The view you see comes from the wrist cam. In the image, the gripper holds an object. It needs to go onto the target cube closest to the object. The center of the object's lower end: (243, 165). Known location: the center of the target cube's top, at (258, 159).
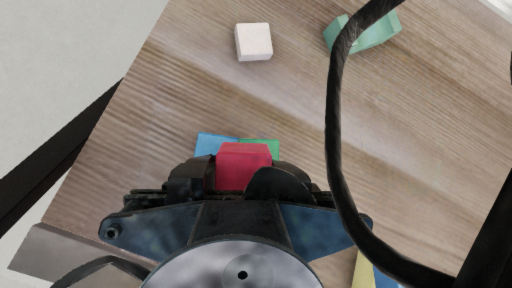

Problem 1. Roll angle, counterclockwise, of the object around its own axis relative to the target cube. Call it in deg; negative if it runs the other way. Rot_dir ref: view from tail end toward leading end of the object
-2

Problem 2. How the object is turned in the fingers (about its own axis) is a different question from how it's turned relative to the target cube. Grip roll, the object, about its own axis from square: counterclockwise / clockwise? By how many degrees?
2° clockwise

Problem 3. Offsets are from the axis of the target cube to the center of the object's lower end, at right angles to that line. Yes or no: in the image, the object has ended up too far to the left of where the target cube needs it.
Yes

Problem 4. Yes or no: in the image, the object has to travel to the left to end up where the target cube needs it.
No

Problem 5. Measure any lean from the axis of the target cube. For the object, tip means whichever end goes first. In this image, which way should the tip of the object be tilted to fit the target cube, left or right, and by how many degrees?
Left, 9 degrees

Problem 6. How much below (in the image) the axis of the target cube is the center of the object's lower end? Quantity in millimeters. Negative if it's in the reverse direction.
+3.6

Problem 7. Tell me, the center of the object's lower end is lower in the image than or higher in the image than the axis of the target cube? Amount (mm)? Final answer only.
3.6 mm lower

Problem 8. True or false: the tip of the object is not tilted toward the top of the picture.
False
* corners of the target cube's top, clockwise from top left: (237, 137), (279, 138), (279, 181), (237, 181)
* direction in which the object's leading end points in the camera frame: [-0.05, -0.19, 0.98]
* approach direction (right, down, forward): [-0.20, 0.07, 0.98]
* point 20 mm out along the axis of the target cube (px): (265, 159)
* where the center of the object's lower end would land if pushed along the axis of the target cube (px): (241, 165)
